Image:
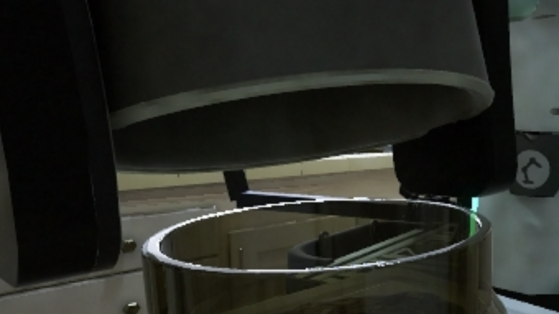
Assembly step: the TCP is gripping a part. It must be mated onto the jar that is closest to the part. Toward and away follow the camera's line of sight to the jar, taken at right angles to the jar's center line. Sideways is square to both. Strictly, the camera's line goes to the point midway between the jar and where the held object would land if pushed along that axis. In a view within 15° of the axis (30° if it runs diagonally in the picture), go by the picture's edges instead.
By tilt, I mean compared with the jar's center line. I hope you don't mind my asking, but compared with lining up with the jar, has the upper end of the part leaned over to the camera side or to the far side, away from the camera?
Far side
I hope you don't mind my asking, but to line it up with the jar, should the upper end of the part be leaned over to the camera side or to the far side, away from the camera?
Camera side
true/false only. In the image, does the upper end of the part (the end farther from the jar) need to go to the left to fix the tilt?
false
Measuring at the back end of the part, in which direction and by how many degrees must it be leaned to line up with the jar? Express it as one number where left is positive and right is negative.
-8.4°
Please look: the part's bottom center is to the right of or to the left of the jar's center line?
left
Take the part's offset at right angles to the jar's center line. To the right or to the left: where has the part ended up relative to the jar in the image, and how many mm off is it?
To the left, 2.2 mm
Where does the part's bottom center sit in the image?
(309, 135)
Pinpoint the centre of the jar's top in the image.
(333, 225)
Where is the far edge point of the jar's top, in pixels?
(330, 198)
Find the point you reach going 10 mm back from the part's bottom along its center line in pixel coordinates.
(292, 54)
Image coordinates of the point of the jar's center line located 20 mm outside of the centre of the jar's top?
(325, 61)
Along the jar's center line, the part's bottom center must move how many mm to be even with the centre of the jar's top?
11.2 mm
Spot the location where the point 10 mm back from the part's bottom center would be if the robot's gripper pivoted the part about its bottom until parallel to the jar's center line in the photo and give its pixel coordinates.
(304, 49)
